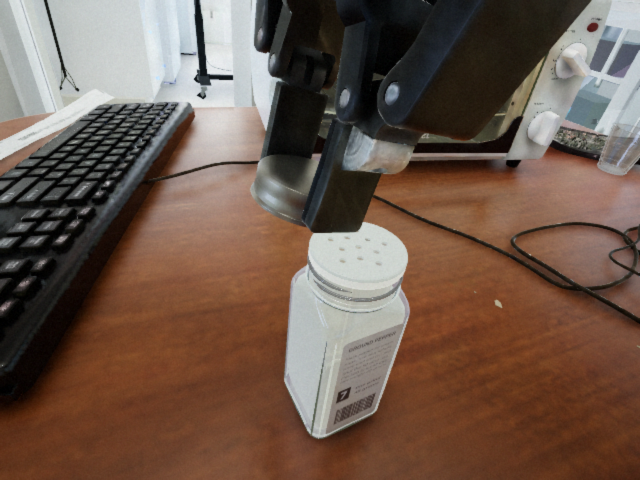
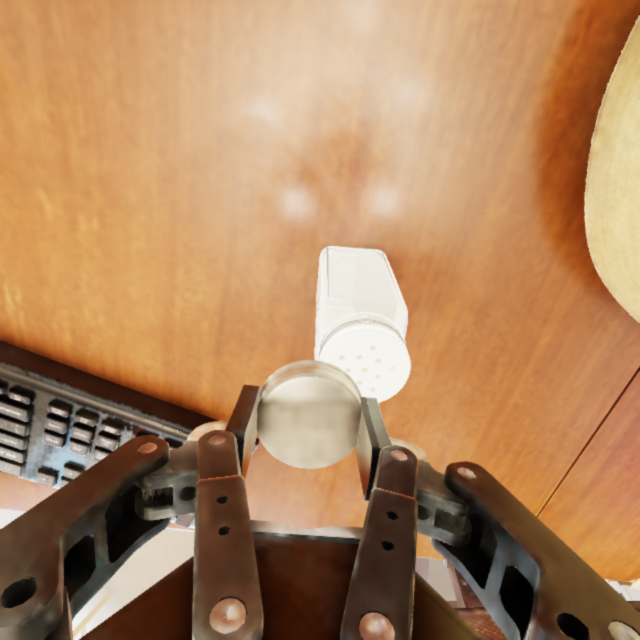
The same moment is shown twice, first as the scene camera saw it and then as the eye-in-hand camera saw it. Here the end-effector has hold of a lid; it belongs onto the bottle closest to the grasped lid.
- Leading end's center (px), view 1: [304, 202]
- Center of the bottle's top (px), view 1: [358, 246]
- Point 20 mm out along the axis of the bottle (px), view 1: [367, 203]
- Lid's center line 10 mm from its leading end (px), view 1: [311, 179]
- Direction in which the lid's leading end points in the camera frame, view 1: [-0.28, 0.84, 0.47]
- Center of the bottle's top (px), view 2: [364, 370]
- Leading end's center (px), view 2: [310, 408]
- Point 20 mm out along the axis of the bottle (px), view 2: [369, 400]
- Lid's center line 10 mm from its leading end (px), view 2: [309, 421]
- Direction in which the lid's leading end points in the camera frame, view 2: [0.00, -0.28, 0.96]
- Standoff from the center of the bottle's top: 10.7 mm
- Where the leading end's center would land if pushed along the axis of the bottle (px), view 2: [311, 392]
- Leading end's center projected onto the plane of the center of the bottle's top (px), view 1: [303, 223]
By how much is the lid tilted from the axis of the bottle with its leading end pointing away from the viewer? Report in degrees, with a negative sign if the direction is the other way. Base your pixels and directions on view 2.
+12.3
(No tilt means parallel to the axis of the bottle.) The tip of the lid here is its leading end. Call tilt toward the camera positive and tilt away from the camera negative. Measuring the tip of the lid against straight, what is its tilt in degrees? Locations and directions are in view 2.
-12.3°
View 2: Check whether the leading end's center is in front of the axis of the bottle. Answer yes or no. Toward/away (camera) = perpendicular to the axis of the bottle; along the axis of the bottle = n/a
No
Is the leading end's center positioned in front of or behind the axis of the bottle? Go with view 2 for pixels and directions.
Behind
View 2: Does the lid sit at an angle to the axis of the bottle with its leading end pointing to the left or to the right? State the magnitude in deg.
1.1 degrees left
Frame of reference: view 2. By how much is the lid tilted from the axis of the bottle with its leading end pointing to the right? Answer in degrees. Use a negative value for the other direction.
-1.1
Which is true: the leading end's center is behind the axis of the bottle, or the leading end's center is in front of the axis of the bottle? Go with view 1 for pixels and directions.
Behind
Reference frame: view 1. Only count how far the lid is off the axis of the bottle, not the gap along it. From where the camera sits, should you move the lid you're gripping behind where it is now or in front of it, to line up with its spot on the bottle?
In front
